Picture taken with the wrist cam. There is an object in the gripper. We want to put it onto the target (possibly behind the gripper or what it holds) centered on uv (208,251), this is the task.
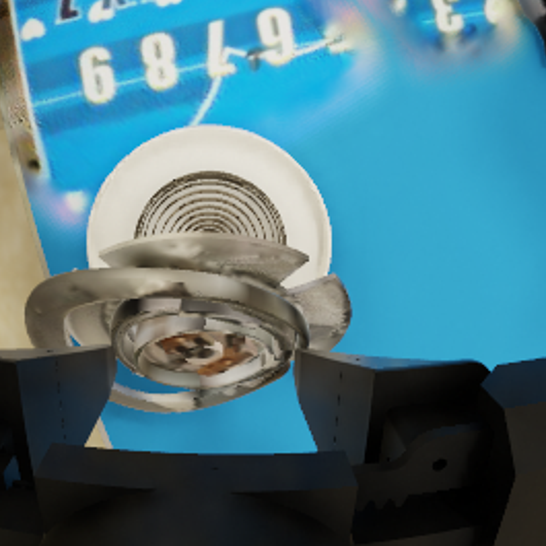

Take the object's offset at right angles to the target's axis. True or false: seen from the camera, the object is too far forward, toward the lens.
False
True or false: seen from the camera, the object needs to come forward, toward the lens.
True
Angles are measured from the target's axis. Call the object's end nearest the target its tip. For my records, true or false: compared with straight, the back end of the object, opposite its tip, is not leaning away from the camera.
False
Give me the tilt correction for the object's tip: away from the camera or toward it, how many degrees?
Away from the camera, 34.4°
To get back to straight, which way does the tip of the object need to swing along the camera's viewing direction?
Away from the camera
